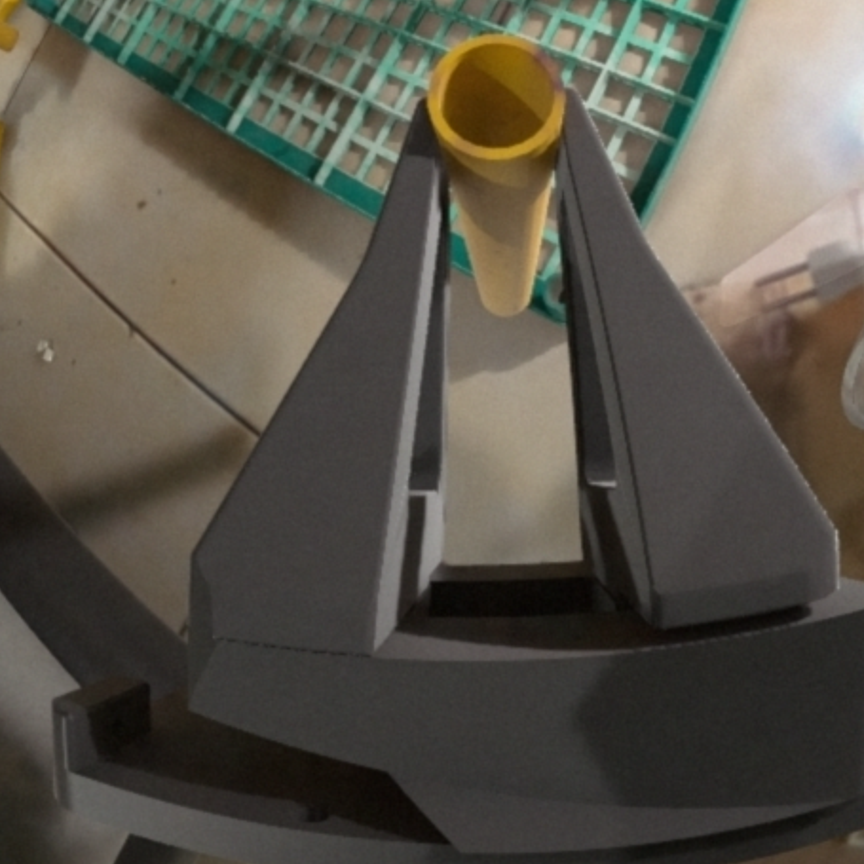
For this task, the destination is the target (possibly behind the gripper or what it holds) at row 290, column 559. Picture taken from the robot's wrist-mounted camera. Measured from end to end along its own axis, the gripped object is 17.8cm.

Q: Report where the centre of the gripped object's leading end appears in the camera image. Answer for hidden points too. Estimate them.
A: [505, 291]
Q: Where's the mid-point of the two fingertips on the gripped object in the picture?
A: [498, 109]
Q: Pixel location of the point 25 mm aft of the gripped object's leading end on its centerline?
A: [505, 280]
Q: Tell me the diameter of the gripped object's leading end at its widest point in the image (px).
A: 51 px
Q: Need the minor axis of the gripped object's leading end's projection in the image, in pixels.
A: 49 px
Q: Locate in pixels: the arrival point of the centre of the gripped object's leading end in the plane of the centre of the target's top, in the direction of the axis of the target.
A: [522, 299]
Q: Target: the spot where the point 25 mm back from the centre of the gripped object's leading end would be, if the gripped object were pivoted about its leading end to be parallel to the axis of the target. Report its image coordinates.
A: [486, 283]
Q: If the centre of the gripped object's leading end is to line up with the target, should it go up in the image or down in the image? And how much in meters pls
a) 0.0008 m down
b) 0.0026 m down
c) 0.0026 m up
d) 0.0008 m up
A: c
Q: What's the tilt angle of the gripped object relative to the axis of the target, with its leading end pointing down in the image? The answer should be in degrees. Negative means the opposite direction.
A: +1
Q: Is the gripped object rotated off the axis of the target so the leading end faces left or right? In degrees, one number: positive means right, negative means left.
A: -16
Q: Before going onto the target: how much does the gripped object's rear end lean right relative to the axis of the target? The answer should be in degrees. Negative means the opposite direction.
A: +16
